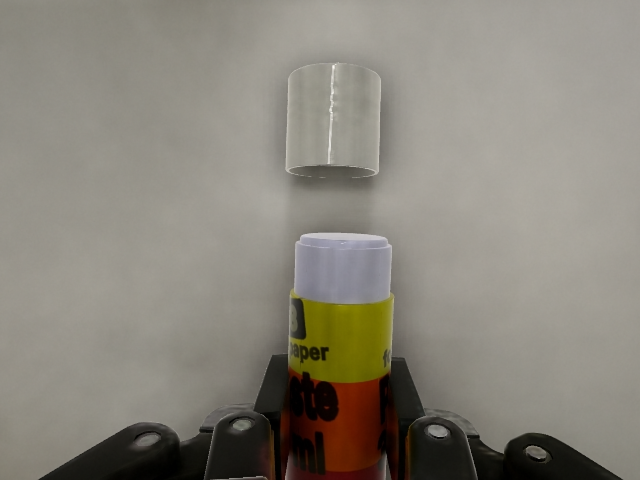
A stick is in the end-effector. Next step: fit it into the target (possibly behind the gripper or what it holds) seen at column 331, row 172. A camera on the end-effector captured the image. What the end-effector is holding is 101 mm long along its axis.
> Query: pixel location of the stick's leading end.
[343, 236]

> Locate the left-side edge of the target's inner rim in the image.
[288, 171]

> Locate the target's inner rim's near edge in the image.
[331, 165]

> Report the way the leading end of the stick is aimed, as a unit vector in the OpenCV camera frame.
[0.03, -0.99, -0.10]

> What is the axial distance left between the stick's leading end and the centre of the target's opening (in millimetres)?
20.0 mm

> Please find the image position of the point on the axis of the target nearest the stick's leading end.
[330, 235]

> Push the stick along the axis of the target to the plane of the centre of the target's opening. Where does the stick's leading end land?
[346, 164]

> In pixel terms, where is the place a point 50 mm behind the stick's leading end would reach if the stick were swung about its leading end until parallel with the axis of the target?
[338, 414]

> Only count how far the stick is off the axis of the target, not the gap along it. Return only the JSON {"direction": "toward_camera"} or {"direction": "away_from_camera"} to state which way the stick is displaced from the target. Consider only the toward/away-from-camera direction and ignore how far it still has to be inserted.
{"direction": "toward_camera"}

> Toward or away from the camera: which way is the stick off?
Toward the camera

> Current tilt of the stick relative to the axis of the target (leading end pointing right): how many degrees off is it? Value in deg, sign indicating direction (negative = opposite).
0

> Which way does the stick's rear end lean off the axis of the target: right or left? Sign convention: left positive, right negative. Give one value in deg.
0

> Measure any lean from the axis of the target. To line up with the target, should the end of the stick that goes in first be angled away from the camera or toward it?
away

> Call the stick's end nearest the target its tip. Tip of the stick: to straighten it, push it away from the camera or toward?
Away

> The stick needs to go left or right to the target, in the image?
Left
